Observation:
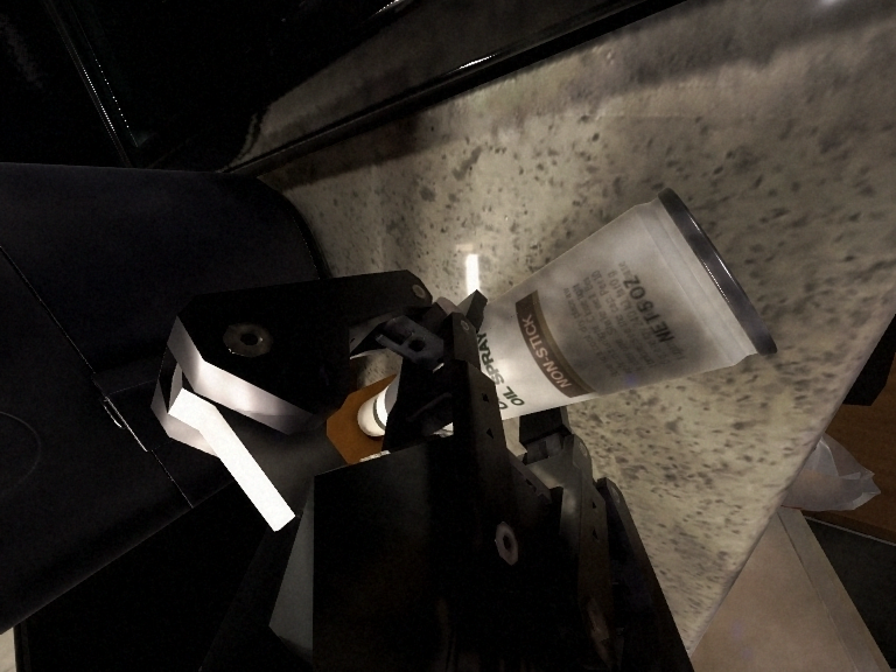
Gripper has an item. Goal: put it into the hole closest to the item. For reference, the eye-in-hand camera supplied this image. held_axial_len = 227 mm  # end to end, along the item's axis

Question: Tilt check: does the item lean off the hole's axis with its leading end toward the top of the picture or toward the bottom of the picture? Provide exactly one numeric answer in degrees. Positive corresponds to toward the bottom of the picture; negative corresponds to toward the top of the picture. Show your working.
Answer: Leading end at [373, 417]
50 mm back along its center line: [402, 405]
If it were straight, that would be at [404, 402]
The difference has a component of 1.4 px toward the bottom of the picture
At about 1.38 px/mm, that's 1.4 / 1.38 = 1.0 mm
Its tail end leans asin(1.0 / 50) = 1° that way, so its leading end points toward the top of the picture
So: -1
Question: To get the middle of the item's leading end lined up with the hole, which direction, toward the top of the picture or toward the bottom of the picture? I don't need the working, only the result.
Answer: down
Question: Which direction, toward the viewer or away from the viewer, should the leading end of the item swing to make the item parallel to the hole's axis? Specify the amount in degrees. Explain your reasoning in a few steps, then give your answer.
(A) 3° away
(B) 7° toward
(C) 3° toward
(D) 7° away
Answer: If it were straight, the item would be seen about 28° from end-on
It's seen about 25° from end-on
Its tail end leans 28 - 25 = 3° toward the viewer, so its leading end points away from the viewer
So: C
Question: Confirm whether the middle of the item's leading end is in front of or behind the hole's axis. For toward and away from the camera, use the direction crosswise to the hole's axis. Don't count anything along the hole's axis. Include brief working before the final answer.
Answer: Leading end at [373, 417], hole at [378, 418]
Gap along the axis ≈ 2.2 mm
Pushed straight in, it lands at [372, 418]
Its miss has a component of 5.7 px toward the viewer
Scale that way ≈ 1.07 px/mm
Offset = 5.7 / 1.07 = 5.3 mm
So: in front
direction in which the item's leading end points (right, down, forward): [-0.61, 0.40, 0.68]
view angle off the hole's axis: 29°
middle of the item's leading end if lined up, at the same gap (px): [380, 418]
